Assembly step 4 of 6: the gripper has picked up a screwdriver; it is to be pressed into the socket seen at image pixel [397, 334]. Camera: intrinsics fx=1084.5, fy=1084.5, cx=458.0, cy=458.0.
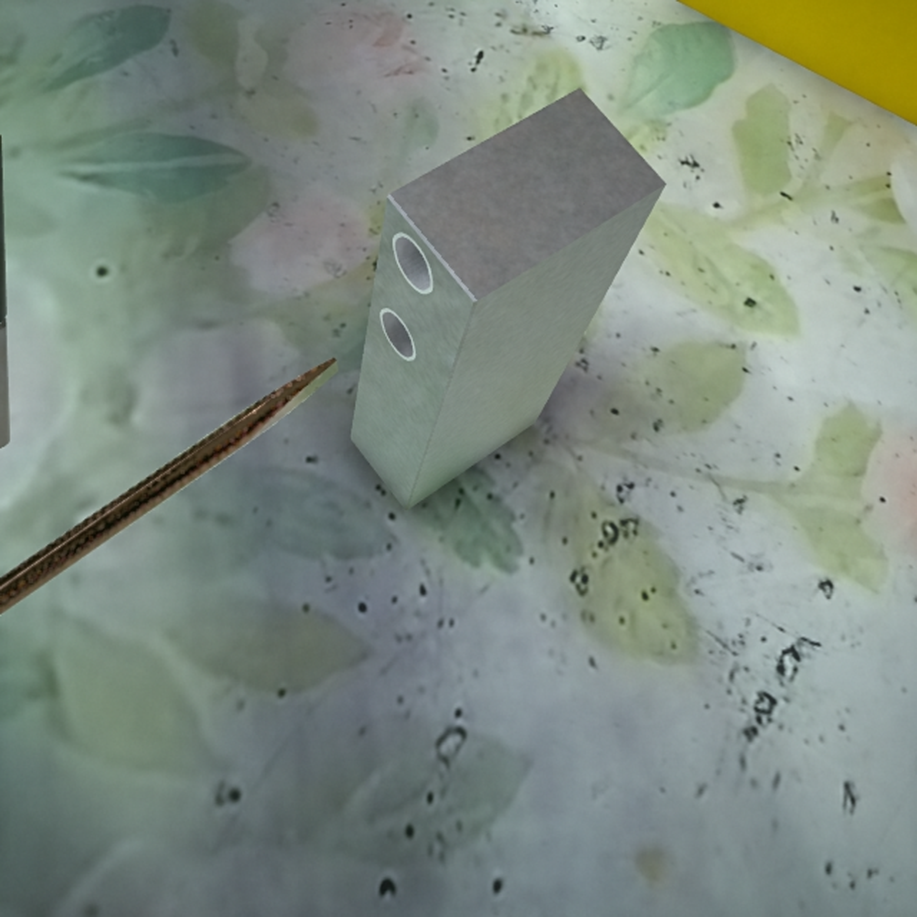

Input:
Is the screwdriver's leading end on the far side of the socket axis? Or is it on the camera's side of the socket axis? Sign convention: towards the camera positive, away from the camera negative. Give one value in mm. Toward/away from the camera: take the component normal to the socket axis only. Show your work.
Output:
Leading end at (336, 364), socket at (397, 334)
Gap along the axis ≈ 16.4 mm
Pushed straight in, it lands at (408, 320)
Its miss has a component of 17.0 px towards the camera
Scale that way ≈ 1.87 px/mm
Offset = 17.0 / 1.87 = 9.1 mm
So: 9.1
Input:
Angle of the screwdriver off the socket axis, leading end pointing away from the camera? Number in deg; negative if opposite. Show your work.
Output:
If it were straight, the screwdriver would be seen about 73° from end-on
It's seen about 79° from end-on
Its rear end leans 79 - 73 = 6° away from the camera, so its leading end points towards the camera
So: -6
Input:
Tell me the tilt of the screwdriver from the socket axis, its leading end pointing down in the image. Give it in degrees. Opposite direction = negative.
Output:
-3
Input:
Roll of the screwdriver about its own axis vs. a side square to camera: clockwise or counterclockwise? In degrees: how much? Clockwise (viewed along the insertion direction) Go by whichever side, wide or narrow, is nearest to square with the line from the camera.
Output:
counterclockwise, 20°
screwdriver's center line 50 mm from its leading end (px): (98, 528)
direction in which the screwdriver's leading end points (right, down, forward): [0.78, -0.58, 0.22]
